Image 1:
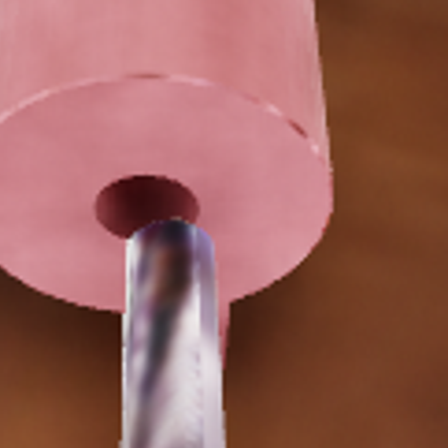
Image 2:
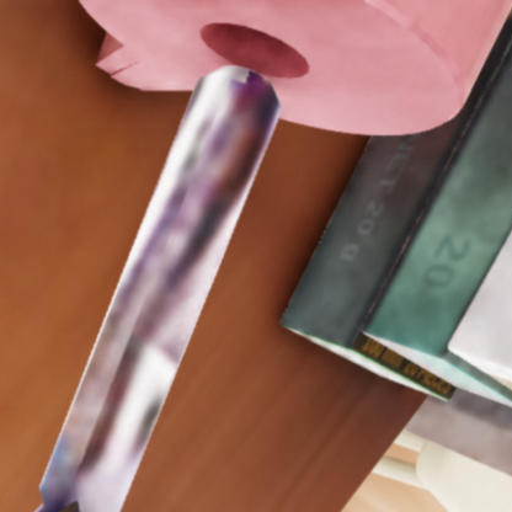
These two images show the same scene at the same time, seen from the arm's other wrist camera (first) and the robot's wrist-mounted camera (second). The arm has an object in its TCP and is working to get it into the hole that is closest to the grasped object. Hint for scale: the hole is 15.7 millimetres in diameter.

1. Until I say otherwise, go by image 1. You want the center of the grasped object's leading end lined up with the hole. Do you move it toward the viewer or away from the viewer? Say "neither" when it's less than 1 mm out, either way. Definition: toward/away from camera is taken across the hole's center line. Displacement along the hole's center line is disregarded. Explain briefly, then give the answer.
Image 1: leading end at (170, 235), hole at (146, 209)
Image 2: leading end at (246, 77), hole at (253, 51)
Let g be the gap along the axis, d the offset away from image 1's camera, and s the offset to the right in image 1
s ≈ 3.7 mm
In image 1 it looks 3.8 mm out along the axis: 0.78 g + 0.63 d - 0.01 s = 3.8
In image 2 it looks 0.5 mm across the axis (right is positive): -0.62 d + 0.79 s = 0.5
Solving: g = 1.8 mm, d = 3.9 mm
So: toward

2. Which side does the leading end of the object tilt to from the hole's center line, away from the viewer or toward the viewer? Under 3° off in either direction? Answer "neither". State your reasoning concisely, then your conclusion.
Leading end at (170, 235)
30 mm back along its center line: (172, 412)
If it were straight, that would be at (169, 414)
The difference has a component of 2.0 px toward the viewer
At about 3.74 px/mm, that's 2.0 / 3.74 = 0.5 mm
Its rear end leans asin(0.5 / 30) = 1° that way, so its leading end points away from the viewer
So: neither

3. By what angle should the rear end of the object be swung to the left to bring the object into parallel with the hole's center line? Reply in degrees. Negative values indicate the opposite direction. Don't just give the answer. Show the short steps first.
Leading end at (170, 235)
30 mm back along its center line: (172, 412)
If it were straight, that would be at (169, 414)
The difference has a component of 2.9 px to the right
At about 7.46 px/mm, that's 2.9 / 7.46 = 0.4 mm
Its rear end leans asin(0.4 / 30) = 1° that way, so its leading end points to the left
So: 1

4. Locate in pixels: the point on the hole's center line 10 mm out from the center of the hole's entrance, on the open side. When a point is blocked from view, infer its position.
(145, 264)

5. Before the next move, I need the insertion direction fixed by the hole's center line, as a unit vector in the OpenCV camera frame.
[-0.01, -0.76, 0.65]

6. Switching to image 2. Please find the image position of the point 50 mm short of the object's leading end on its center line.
(118, 400)

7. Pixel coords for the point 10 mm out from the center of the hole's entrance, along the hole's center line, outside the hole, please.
(222, 126)

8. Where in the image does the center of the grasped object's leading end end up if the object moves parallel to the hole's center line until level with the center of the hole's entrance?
(251, 64)

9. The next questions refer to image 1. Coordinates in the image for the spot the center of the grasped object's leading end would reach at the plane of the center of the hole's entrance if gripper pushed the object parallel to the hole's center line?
(170, 226)
